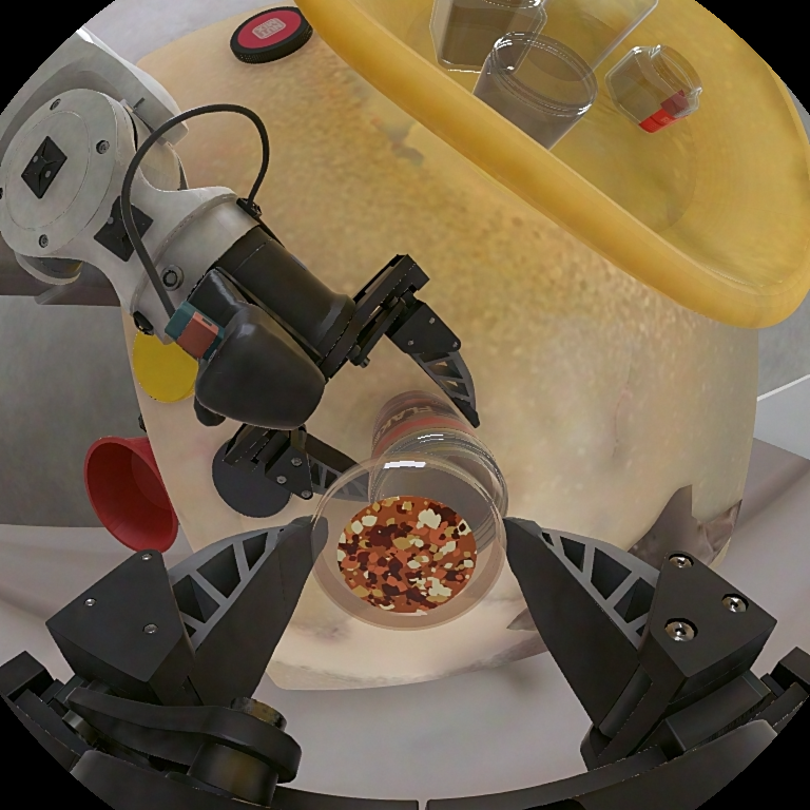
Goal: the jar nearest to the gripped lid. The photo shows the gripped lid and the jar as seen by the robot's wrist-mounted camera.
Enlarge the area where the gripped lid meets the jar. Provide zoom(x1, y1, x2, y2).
zoom(240, 330, 580, 670)
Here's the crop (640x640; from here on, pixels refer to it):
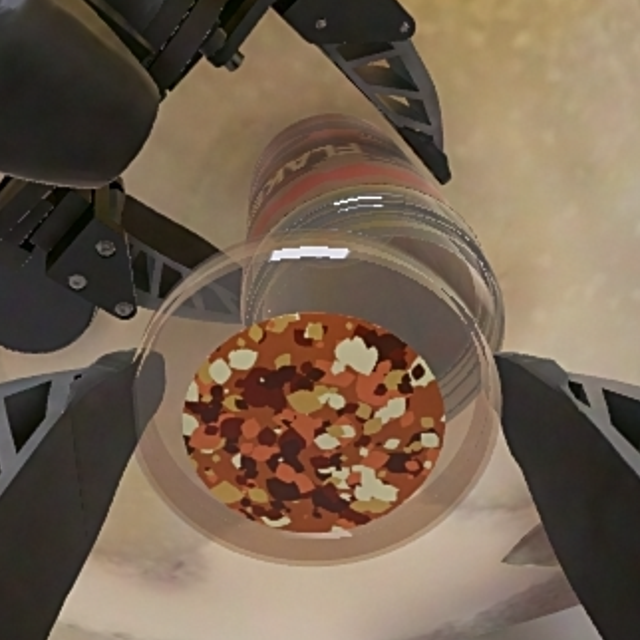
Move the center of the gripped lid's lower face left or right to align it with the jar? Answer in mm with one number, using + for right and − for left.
15.8
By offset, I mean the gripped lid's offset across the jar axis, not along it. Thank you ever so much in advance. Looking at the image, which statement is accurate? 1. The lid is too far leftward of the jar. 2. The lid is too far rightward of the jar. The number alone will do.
1
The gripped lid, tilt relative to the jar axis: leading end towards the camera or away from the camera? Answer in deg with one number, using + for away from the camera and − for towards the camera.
7
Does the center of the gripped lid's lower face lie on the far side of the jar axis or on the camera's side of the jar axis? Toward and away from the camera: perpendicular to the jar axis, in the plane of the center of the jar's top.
Camera's side
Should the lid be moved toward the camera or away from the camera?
away from the camera
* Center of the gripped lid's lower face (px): (313, 400)
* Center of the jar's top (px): (382, 349)
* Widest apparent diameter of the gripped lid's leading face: 354 px
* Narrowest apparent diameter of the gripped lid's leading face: 308 px
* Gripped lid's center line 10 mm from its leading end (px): (313, 427)
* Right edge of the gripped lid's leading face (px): (489, 360)
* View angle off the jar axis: 32 degrees
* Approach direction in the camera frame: [-0.06, -0.21, 0.98]
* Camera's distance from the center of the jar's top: 14.6 cm
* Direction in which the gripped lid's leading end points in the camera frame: [0.00, -0.09, 1.00]
